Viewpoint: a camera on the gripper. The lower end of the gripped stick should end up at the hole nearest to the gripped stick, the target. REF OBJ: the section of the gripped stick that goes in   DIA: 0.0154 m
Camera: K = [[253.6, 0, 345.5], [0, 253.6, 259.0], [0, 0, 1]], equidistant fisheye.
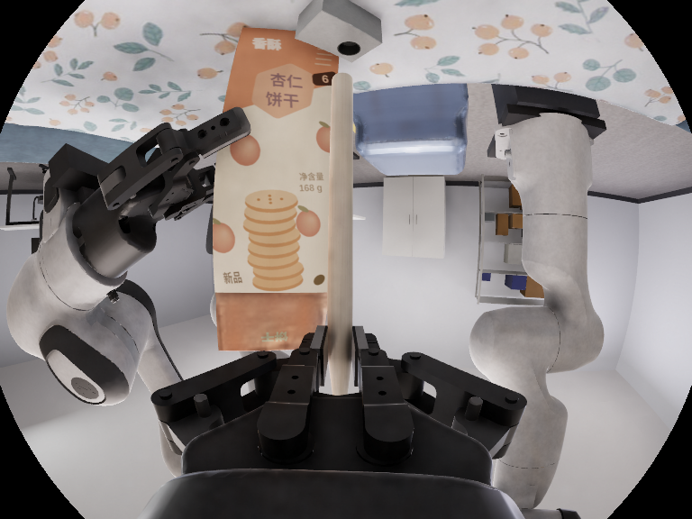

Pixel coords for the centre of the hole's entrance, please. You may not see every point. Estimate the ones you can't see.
[348, 48]
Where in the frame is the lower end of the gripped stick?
[342, 76]
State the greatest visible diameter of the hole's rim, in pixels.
21 px
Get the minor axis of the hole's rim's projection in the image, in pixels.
13 px
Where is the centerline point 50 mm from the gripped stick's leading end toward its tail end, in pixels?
[341, 130]
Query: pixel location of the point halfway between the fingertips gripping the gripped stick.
[339, 344]
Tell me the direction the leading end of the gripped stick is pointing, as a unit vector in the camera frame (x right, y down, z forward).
[0.01, -1.00, 0.02]
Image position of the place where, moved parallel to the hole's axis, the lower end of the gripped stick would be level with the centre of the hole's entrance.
[343, 43]
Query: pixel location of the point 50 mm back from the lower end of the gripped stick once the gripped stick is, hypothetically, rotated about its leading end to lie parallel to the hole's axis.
[340, 133]
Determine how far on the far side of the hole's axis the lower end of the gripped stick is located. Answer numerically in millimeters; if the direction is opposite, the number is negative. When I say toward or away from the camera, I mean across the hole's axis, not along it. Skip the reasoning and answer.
-7
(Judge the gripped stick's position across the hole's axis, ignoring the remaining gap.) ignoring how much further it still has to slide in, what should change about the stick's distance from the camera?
make it farther
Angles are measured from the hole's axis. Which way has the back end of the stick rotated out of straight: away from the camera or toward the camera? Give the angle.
Toward the camera, 6°
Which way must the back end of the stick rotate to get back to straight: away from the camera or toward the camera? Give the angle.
Away from the camera, 6°
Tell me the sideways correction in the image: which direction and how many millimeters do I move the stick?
Right, 4 mm
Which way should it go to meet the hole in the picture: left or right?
Right
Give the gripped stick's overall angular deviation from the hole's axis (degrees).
6°
